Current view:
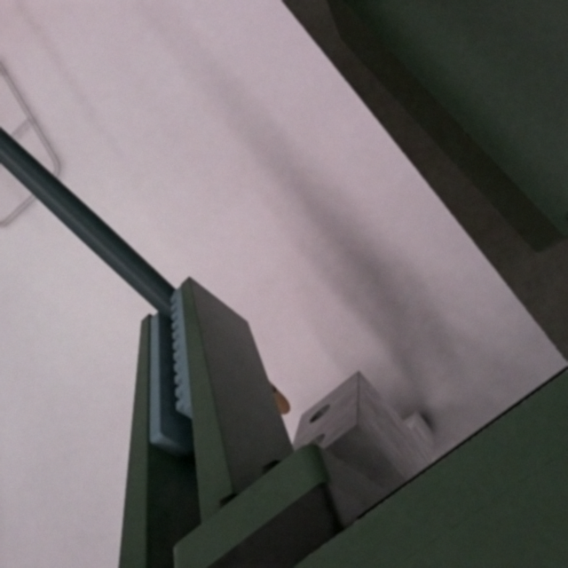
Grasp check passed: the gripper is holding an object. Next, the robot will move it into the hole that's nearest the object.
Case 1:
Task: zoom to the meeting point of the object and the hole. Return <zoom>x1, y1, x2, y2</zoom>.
<zoom>250, 400, 350, 500</zoom>
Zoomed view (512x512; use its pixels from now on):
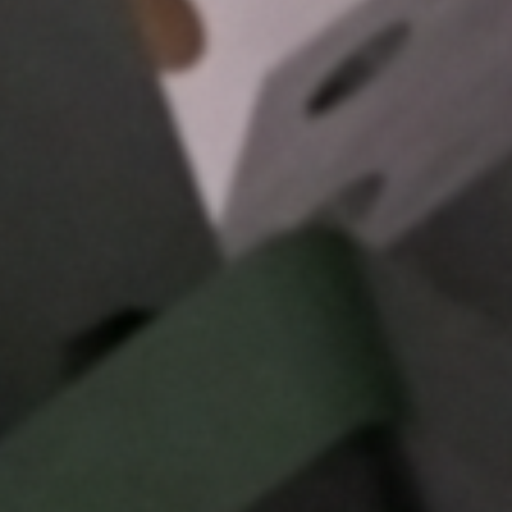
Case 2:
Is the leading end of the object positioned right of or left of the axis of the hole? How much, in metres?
0.0005 m right
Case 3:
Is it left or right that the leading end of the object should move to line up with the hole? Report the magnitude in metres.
0.0005 m left
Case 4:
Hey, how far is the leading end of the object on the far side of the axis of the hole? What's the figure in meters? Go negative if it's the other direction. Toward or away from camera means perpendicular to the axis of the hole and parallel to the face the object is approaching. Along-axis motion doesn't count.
+0.0002
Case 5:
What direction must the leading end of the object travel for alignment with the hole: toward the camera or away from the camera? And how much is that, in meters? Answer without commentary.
0.0002 m toward
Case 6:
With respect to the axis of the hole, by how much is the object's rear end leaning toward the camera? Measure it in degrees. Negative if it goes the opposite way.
+14.1
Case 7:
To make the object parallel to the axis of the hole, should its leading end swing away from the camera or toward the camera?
toward
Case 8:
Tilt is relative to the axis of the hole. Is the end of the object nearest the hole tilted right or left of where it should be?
right
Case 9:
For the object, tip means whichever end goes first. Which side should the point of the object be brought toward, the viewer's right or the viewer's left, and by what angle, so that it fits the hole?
The viewer's left, 5.4°
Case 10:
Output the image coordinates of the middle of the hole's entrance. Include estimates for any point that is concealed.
(324, 229)
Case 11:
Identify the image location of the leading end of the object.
(195, 66)
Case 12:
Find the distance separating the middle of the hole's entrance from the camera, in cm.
16.0 cm
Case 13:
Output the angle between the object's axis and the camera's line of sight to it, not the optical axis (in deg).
64.3
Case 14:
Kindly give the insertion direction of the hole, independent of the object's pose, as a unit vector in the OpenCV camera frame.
[0.65, 0.76, 0.01]
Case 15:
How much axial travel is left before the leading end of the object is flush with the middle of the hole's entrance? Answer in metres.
0.0122 m
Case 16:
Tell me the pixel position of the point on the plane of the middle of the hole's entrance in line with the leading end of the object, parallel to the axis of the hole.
(330, 222)
